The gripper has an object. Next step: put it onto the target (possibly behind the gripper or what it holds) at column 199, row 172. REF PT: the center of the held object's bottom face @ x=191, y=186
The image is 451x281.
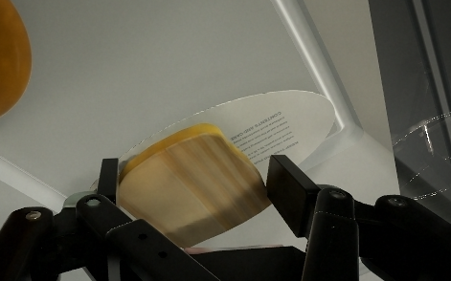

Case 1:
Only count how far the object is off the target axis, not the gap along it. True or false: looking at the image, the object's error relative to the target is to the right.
False

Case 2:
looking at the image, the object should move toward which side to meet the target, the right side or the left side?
the right side

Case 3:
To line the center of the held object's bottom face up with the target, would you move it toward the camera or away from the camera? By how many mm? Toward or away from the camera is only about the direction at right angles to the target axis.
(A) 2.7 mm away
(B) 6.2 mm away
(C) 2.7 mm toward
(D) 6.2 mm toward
B

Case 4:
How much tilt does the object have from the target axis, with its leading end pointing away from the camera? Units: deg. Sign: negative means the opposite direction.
0
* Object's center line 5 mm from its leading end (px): x=193, y=193
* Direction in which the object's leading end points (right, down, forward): [-0.08, -0.65, 0.75]
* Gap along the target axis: 15.0 mm
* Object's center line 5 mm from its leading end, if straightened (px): x=193, y=193
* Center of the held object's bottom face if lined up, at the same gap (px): x=204, y=192
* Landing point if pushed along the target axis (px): x=187, y=166
